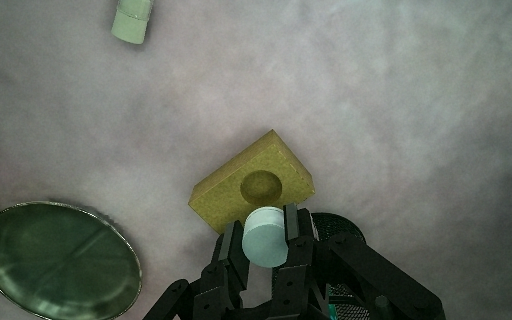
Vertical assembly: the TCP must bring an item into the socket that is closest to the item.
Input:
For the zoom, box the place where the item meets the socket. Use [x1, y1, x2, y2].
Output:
[190, 150, 340, 300]
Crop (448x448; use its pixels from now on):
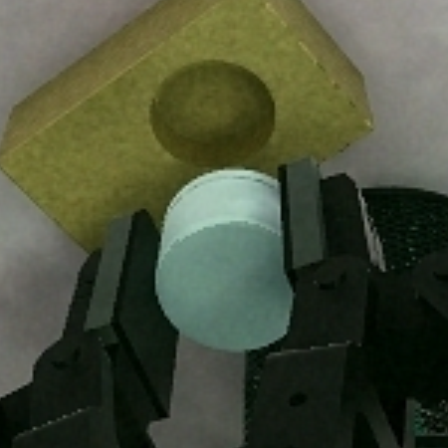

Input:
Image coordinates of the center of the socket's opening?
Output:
x=212, y=115

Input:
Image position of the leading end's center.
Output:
x=236, y=235

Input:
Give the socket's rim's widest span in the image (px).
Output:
126

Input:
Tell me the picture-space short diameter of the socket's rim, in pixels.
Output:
108

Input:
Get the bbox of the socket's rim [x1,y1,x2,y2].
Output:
[149, 60, 275, 168]

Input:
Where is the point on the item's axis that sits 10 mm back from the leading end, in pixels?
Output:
x=234, y=261

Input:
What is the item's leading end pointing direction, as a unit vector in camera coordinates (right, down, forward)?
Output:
[0.07, -0.33, 0.94]

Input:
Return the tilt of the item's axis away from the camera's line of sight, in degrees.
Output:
30

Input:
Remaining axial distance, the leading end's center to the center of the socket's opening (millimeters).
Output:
47 mm

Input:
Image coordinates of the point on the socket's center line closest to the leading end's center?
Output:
x=209, y=236

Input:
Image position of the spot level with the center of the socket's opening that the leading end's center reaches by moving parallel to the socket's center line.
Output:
x=235, y=114

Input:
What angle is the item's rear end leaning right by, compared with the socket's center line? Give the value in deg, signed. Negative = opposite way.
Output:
-3

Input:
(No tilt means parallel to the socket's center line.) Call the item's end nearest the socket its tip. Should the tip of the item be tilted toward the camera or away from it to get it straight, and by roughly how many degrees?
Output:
Toward the camera, 7°

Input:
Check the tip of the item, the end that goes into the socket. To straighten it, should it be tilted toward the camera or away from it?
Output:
Toward the camera

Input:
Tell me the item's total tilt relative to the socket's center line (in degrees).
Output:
8
